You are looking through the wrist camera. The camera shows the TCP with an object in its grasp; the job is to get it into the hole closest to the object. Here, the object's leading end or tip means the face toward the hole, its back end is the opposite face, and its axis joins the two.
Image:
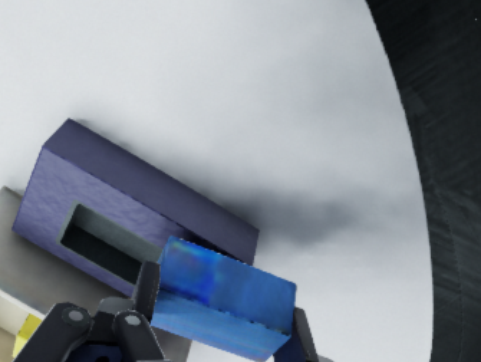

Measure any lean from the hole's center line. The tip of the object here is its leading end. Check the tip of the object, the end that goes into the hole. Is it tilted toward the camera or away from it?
Toward the camera
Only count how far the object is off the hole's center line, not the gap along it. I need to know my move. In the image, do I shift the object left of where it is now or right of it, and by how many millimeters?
Left of it, 47.2 mm
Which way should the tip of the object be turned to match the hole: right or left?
Right
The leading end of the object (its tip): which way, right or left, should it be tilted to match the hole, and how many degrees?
Right, 3°
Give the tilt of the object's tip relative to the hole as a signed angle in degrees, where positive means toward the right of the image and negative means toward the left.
-3°
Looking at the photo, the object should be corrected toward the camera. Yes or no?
No
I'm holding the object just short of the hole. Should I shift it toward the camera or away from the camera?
I should shift it away from the camera.
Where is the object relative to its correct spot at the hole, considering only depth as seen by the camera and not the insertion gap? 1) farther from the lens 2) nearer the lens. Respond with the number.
2
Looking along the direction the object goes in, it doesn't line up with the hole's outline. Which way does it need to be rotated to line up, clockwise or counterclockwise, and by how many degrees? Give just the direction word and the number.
clockwise 9
